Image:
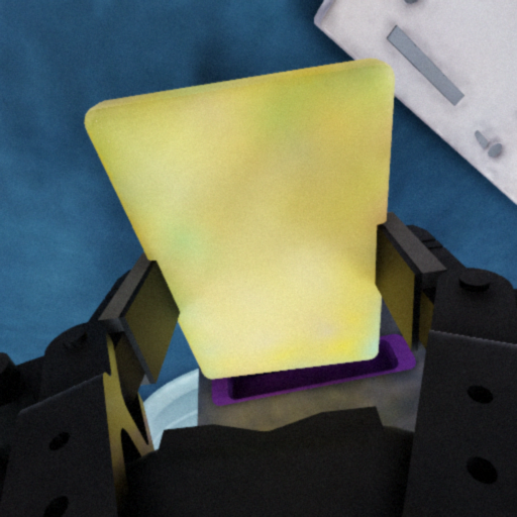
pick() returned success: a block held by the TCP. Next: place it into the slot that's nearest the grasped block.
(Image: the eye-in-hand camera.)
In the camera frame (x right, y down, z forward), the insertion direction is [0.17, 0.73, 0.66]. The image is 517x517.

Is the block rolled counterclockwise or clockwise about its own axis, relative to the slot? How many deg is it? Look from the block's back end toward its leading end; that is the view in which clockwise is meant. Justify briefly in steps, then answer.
Across its leading end, its midline runs from (208, 370) to (372, 349)
Matched to the slot, that would run from (207, 375) to (370, 344)
So it's rolled about 5° clockwise
Answer: 5° clockwise
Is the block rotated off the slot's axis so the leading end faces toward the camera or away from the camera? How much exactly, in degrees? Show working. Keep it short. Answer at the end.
If it were straight, the block would be seen about 31° from end-on
It's seen about 36° from end-on
Its back end leans 36 - 31 = 5° away from the camera, so its leading end points toward the camera
Answer: 5° toward
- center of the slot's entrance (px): (310, 368)
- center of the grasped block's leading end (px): (288, 360)
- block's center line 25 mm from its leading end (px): (280, 319)
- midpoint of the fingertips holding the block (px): (269, 259)
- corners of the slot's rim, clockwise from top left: (226, 369), (387, 338), (401, 367), (228, 401)
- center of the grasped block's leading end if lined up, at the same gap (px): (308, 356)
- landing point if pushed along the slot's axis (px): (291, 372)
